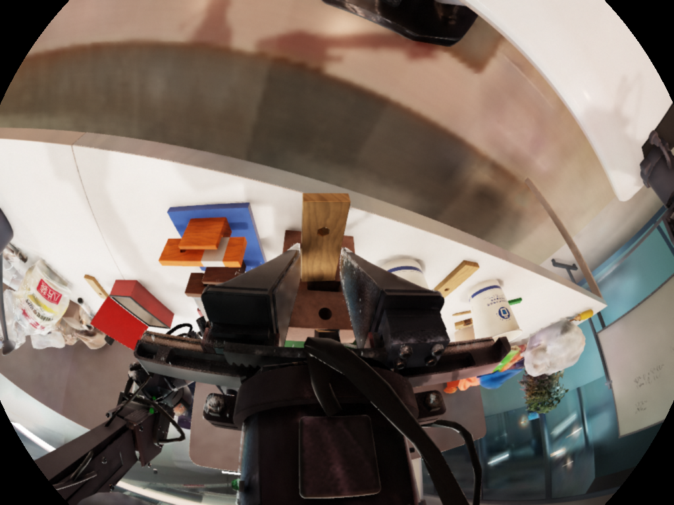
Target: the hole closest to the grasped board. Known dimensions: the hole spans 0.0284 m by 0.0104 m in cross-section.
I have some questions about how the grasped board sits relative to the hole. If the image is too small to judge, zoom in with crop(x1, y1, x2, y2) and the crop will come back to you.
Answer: crop(260, 150, 420, 310)
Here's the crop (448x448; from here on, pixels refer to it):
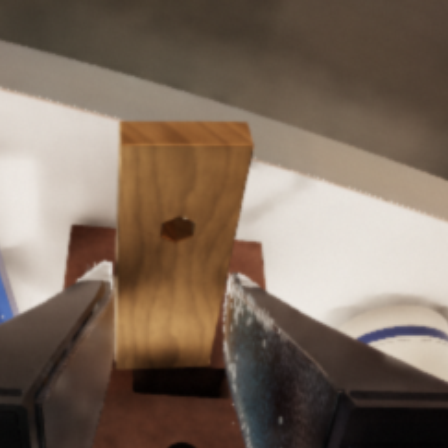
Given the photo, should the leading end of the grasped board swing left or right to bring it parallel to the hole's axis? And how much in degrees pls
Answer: 4° left
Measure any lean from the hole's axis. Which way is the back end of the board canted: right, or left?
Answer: It's canted left.
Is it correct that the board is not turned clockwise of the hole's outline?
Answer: Yes
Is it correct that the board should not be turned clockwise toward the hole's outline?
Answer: No
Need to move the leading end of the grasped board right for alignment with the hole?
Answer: yes
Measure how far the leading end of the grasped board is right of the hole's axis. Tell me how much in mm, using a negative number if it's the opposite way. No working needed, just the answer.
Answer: -7
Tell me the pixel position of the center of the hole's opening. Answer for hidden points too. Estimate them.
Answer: (182, 380)
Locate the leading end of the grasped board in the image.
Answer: (161, 357)
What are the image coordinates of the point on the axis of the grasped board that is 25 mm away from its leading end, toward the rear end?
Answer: (167, 303)
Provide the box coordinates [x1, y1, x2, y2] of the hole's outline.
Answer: [132, 362, 230, 399]
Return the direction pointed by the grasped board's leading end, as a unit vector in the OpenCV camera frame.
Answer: [-0.12, 0.62, 0.78]
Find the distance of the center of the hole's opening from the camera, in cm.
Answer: 20.6 cm
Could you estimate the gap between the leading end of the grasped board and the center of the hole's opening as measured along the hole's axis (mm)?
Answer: 8
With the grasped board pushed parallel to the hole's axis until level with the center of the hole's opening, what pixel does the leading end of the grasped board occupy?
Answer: (158, 372)
